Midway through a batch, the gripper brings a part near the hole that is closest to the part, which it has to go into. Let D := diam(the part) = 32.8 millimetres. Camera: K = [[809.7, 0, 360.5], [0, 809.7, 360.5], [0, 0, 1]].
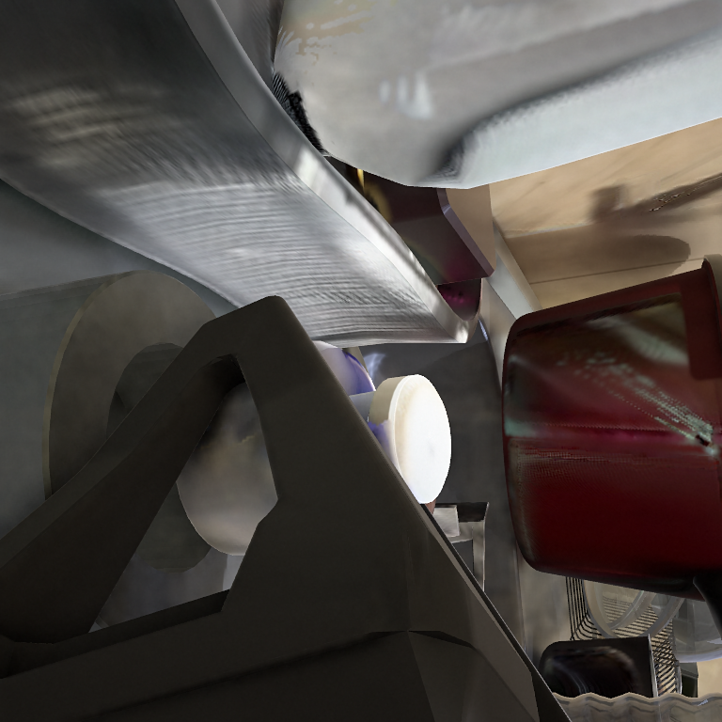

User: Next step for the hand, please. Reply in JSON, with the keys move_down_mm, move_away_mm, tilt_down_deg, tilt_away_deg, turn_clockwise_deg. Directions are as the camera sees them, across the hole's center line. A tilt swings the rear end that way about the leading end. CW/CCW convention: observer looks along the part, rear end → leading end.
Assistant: {"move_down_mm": -0.5, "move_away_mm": -2.1, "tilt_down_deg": -1, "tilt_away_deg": 10, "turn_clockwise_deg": 0}
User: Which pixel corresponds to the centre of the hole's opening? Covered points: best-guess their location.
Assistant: (176, 455)
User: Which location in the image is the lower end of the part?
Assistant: (241, 452)
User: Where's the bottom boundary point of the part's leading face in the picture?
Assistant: (247, 554)
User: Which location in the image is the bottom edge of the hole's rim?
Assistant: (184, 571)
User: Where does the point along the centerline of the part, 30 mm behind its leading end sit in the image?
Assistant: (405, 442)
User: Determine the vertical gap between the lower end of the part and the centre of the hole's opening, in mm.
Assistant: 10.8 mm
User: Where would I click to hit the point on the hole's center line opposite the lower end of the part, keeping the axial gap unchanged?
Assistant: (234, 450)
